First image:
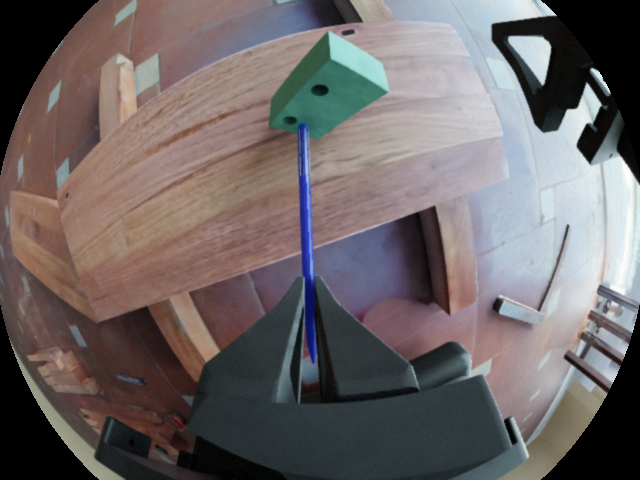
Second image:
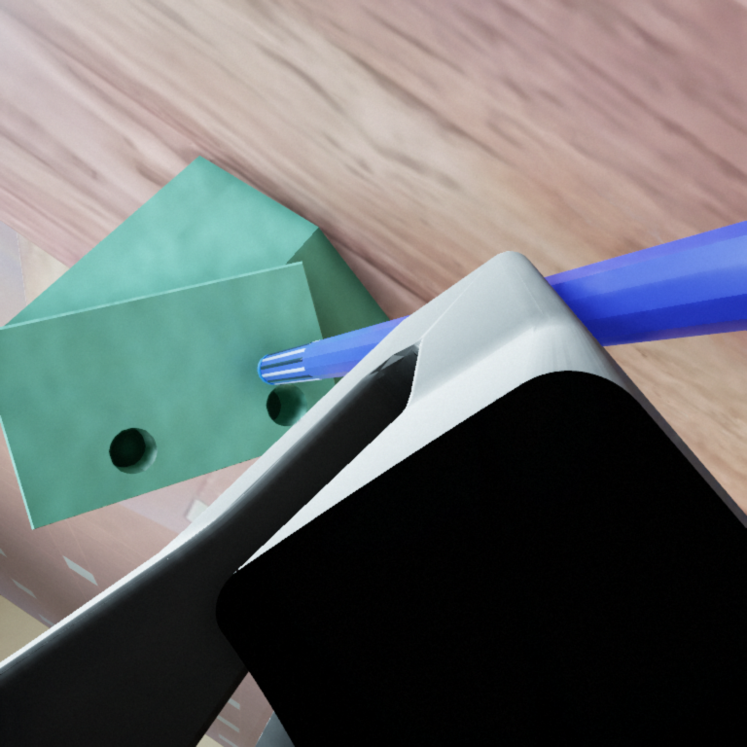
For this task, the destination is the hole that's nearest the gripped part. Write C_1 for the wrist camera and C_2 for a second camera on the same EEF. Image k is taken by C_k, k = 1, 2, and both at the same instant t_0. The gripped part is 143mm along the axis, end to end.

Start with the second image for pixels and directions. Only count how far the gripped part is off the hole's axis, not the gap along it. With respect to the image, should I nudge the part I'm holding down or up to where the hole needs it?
down

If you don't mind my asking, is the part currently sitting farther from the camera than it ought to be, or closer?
closer

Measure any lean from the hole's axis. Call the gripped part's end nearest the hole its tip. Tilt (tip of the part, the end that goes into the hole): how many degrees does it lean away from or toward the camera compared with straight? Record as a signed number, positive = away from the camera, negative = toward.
3°
